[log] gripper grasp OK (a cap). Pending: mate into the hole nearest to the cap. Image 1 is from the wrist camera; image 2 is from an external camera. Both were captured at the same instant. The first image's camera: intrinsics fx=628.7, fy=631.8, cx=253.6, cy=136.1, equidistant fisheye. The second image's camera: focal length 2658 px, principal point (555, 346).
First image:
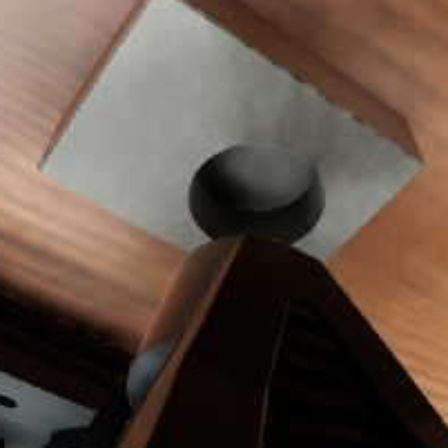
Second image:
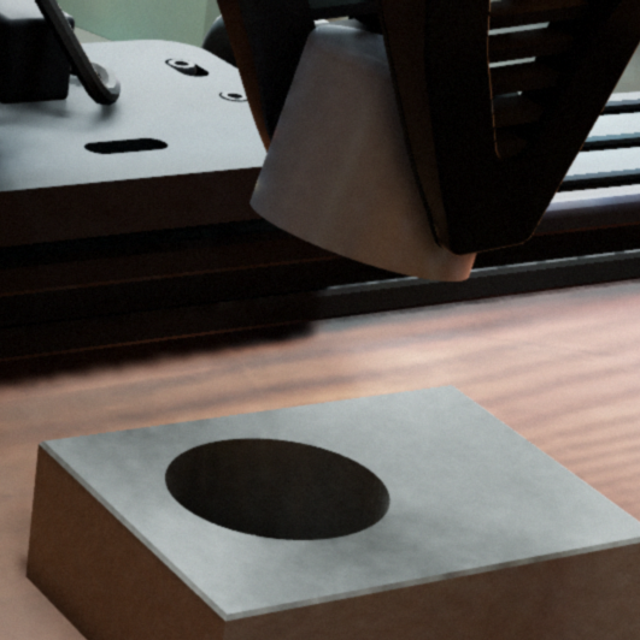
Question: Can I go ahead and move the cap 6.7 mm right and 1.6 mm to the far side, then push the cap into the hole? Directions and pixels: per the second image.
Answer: Not yet. That move goes the wrong way. Swing the cap's back end 11° left and 9° to the near side, pivoting on its leading end. Move the cap 6.7 mm left and 1.6 mm to the far side. Then push it straight in.
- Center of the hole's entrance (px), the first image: (257, 201)
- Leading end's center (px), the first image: (256, 309)
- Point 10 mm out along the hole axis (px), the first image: (257, 228)
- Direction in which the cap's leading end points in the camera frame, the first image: [0.20, -0.41, 0.89]
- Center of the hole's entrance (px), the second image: (278, 487)
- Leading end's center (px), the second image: (360, 237)
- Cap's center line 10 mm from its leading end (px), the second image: (383, 171)
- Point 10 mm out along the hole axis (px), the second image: (286, 425)
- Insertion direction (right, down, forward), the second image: [-0.16, 0.91, 0.37]
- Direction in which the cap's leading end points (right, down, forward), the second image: [-0.33, 0.92, 0.20]
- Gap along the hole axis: 40.8 mm
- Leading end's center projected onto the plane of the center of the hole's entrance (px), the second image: (323, 498)
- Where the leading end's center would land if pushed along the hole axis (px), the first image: (254, 177)
